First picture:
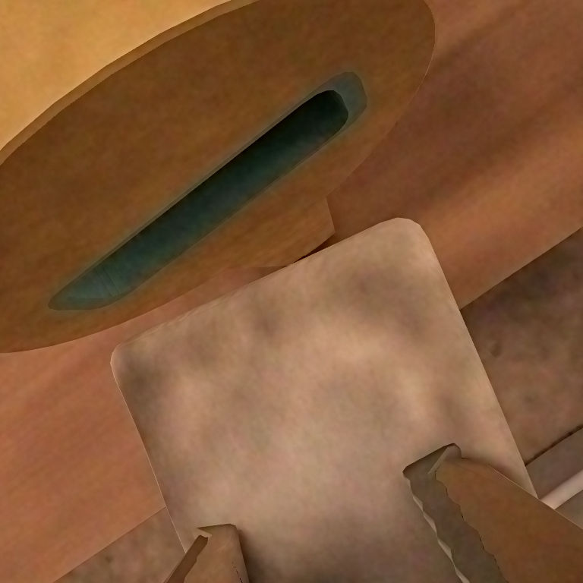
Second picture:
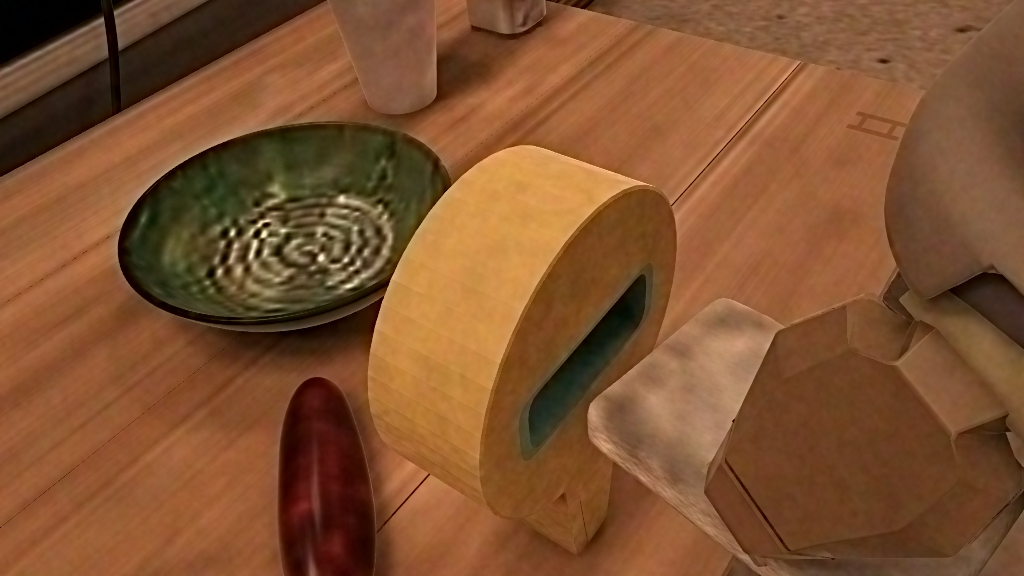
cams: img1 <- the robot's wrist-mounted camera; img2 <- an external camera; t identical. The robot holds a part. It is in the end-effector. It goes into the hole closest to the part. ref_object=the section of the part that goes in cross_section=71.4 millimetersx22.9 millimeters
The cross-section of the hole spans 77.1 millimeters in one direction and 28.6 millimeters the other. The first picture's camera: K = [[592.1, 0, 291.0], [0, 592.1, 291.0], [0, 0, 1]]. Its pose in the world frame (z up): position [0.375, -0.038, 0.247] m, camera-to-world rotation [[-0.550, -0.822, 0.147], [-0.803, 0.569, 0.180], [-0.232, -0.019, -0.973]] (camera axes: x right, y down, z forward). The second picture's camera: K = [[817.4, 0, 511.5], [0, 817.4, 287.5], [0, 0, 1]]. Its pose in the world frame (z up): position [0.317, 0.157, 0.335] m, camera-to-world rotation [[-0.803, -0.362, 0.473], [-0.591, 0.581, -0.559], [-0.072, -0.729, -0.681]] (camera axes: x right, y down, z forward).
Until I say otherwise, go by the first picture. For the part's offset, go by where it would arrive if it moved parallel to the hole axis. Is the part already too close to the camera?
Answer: Yes

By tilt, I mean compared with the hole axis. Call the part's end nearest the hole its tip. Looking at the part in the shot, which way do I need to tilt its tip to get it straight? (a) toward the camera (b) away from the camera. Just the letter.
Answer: b

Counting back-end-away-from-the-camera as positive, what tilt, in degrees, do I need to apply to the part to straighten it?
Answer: -4 degrees

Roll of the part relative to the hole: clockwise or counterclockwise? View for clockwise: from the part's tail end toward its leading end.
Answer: Counterclockwise

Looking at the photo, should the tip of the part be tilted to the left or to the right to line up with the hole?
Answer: To the left.

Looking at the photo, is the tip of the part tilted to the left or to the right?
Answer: To the right.
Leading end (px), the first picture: (257, 281)
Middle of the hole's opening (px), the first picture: (210, 205)
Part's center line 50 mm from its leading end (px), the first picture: (350, 505)
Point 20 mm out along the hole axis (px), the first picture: (256, 274)
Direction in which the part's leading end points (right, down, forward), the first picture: [-0.38, -0.92, 0.09]
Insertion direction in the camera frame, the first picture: [-0.55, -0.82, 0.15]
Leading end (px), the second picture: (654, 360)
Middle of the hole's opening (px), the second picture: (591, 357)
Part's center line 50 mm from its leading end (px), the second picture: (782, 449)
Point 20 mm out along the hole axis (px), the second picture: (640, 380)
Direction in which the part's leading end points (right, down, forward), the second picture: [-0.67, -0.48, 0.56]
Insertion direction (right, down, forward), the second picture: [-0.80, -0.36, 0.47]
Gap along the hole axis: 24 mm
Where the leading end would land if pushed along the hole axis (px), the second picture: (594, 333)
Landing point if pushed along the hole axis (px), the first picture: (199, 192)
